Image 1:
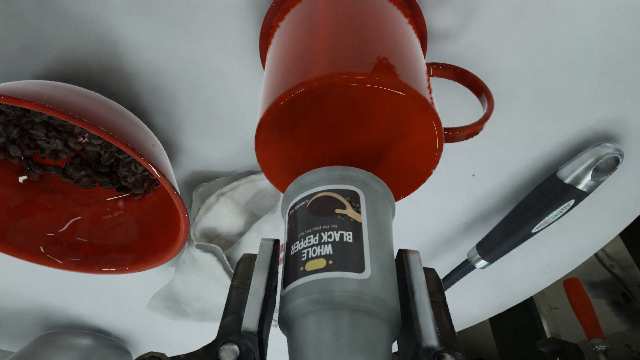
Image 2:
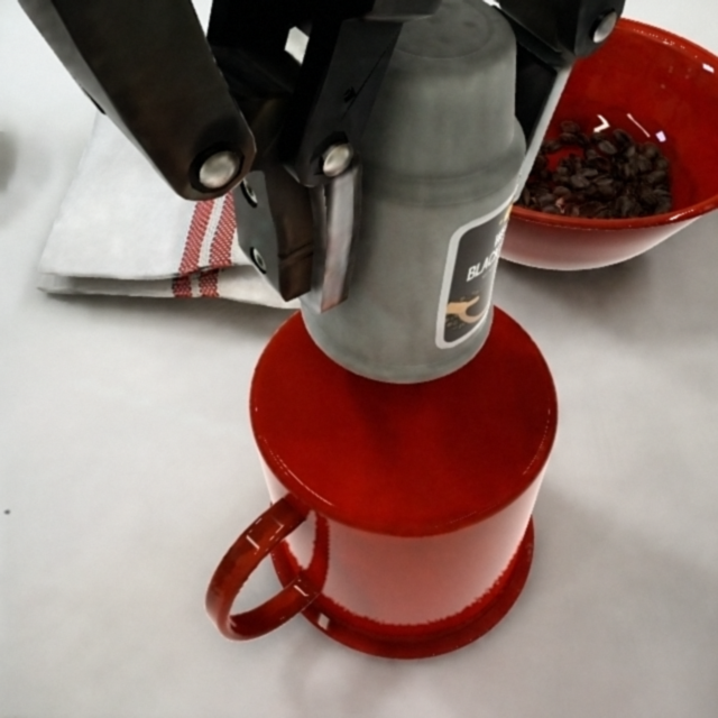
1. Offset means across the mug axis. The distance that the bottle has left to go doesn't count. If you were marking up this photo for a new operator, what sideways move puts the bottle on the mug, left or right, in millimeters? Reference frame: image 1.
Right, 4.3 mm

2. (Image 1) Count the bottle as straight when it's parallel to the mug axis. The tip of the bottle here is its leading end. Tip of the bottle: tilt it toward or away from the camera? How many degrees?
Toward, 4°

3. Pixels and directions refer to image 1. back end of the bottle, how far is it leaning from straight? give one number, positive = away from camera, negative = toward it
-4°

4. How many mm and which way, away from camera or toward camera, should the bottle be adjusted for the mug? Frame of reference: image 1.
7.8 mm toward the camera.
